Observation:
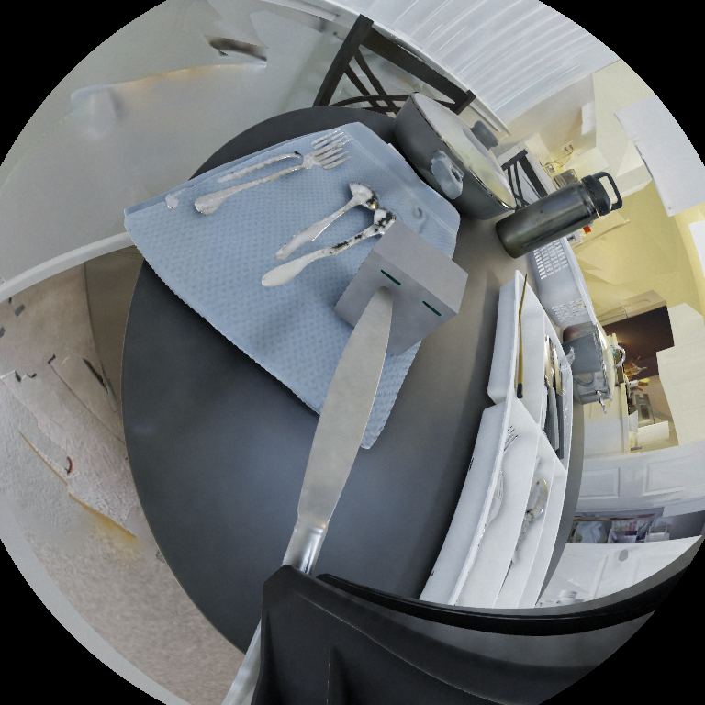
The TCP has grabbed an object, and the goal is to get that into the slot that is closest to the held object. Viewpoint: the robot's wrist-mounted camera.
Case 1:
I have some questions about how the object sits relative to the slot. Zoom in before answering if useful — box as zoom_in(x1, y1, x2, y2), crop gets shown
zoom_in(330, 250, 430, 350)
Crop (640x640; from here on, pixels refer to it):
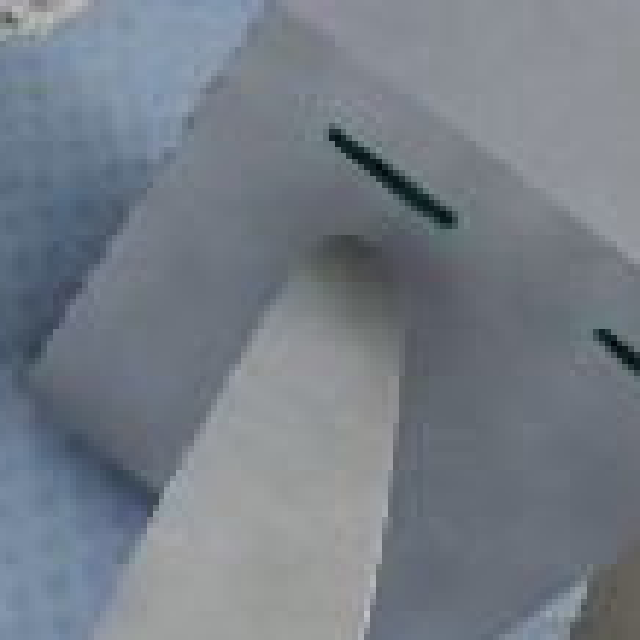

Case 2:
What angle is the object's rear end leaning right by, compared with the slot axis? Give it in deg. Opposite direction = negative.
8

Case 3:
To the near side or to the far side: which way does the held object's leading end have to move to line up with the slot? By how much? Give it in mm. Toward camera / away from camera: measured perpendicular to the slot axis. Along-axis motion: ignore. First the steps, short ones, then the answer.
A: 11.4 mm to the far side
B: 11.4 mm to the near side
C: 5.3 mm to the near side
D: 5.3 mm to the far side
Leading end at [364, 243], slot at [390, 178]
Gap along the axis ≈ 2.6 mm
Pushed straight in, it lands at [375, 225]
Its miss has a component of 47.4 px to the far side
Scale that way ≈ 8.9 px/mm
Offset = 47.4 / 8.9 = 5.3 mm
Final answer: C

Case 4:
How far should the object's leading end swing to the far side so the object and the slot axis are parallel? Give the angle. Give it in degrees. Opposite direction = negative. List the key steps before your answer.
Leading end at [364, 243]
30 mm back along its center line: [290, 486]
If it were straight, that would be at [213, 493]
The difference has a component of 38.2 px to the near side
At about 8.58 px/mm, that's 38.2 / 8.58 = 4.5 mm
Its rear end leans asin(4.5 / 30) = 9° that way, so its leading end points to the far side
Final answer: -9
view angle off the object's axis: 36 degrees
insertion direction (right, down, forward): [0.44, -0.74, 0.51]
